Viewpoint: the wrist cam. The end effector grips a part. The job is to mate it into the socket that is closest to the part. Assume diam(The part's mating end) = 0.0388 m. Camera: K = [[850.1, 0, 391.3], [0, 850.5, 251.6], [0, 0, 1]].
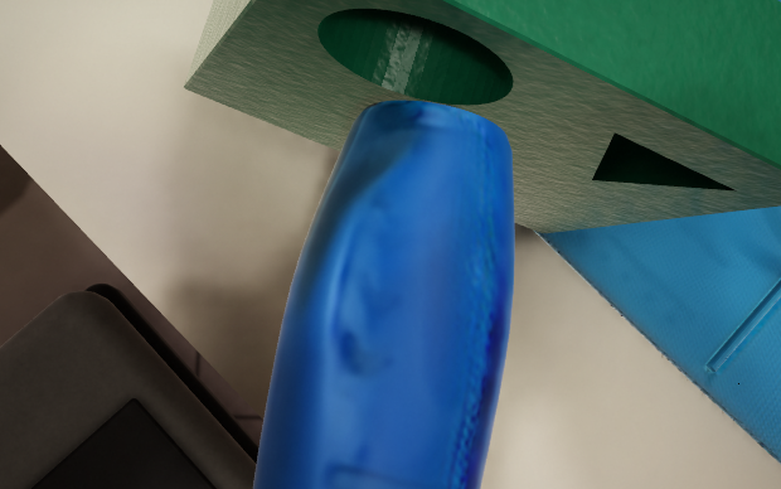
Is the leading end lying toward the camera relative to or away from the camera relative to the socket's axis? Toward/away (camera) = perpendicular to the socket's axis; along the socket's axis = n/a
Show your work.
Leading end at [435, 124], socket at [414, 61]
Gap along the axis ≈ 12.5 mm
Pushed straight in, it lands at [452, 64]
Its miss has a component of 8.2 px toward the camera
Scale that way ≈ 2.01 px/mm
Offset = 8.2 / 2.01 = 4.1 mm
=> Toward
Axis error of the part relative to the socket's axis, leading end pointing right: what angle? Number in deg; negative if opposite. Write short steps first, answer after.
Leading end at [435, 124]
50 mm back along its center line: [385, 386]
If it were straight, that would be at [360, 380]
The difference has a component of 25.1 px right
At about 5.55 px/mm, that's 25.1 / 5.55 = 4.5 mm
Its rear end leans asin(4.5 / 50) = 5° that way, so its leading end points left
=> -5
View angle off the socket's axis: 68°
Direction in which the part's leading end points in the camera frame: [0.19, -0.97, 0.17]
